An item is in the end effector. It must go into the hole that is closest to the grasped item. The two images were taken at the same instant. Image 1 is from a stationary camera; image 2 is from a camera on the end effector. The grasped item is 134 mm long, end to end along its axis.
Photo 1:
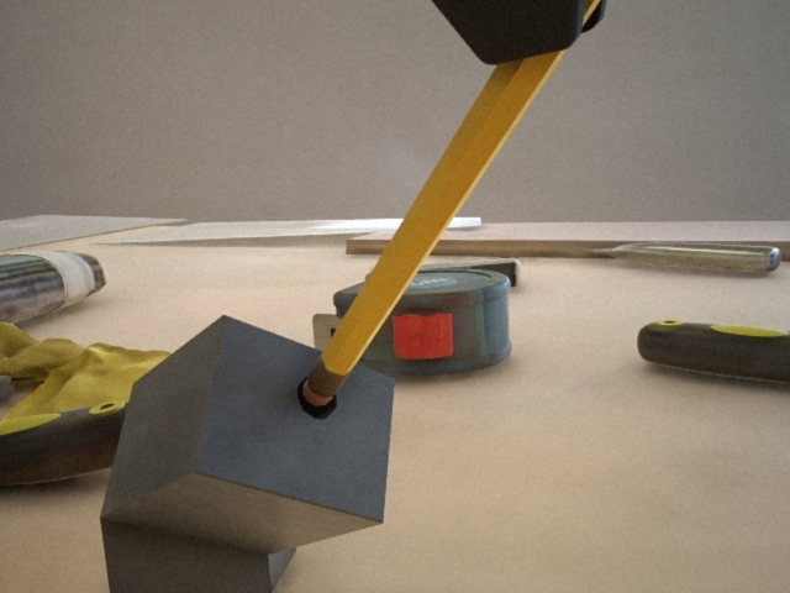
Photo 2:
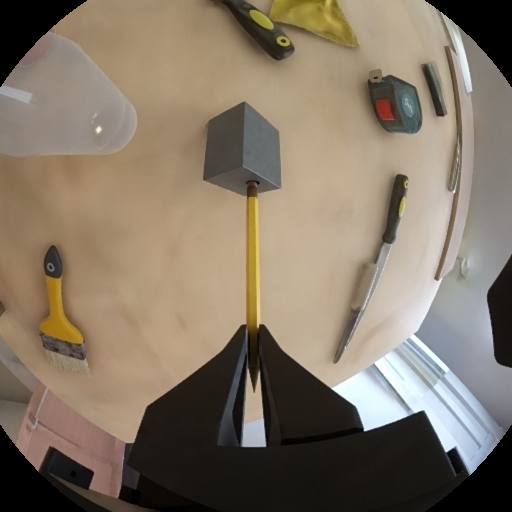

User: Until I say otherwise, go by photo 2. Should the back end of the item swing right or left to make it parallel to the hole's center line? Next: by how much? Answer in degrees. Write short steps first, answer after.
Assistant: Leading end at [252, 184]
50 mm back along its center line: [252, 248]
If it were straight, that would be at [251, 253]
The difference has a component of 0.9 px right
At about 1.56 px/mm, that's 0.9 / 1.56 = 0.6 mm
Its back end leans asin(0.6 / 50) = 1° that way, so its leading end points left
Answer: 1° left

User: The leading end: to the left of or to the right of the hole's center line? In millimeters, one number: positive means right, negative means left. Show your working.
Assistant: Leading end at [252, 184], hole at [252, 183]
Gap along the axis ≈ 1.1 mm
Pushed straight in, it lands at [252, 182]
Its miss has a component of 0.5 px left
Scale that way ≈ 1.39 px/mm
Offset = 0.5 / 1.39 = 0.4 mm
Answer: -0.4

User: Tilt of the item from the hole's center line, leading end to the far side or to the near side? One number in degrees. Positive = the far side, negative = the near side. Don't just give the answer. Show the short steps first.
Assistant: If it were straight, the item would be seen about 68° from end-on
It's seen about 50° from end-on
Its back end leans 68 - 50 = 18° to the near side, so its leading end points to the far side
Answer: +18

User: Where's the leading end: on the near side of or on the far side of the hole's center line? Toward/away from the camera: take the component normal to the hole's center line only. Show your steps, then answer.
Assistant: Photo 2: leading end at [252, 184], hole at [252, 183]
Photo 1: leading end at [316, 393], hole at [317, 396]
Let g be the gap along the axis, d the offset away from photo 2's camera, and s the offset to the right in photo 2
s ≈ -0.4 mm
In photo 2 it looks 0.7 mm out along the axis: 0.93 g + 0.38 d = 0.7
In photo 1 it looks -0.8 mm across the axis (down is positive): 0.97 d - 0.24 s = -0.8
Solving: g = 1.1 mm, d = -0.9 mm
Answer: near side
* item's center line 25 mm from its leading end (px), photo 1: [355, 332]
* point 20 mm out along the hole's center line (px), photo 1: [367, 371]
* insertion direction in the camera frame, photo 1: [-0.60, 0.35, 0.72]
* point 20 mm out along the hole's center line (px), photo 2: [252, 209]
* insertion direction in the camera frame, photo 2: [0.00, -1.00, 0.04]
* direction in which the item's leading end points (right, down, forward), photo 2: [-0.01, -0.94, 0.34]
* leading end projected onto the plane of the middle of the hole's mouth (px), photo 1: [314, 394]

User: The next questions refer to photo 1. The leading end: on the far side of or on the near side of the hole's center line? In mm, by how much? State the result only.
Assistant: 0.6 mm to the near side

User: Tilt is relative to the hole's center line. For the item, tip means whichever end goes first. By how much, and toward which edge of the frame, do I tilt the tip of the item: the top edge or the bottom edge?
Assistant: 17° toward the top edge

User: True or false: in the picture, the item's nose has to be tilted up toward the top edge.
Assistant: True
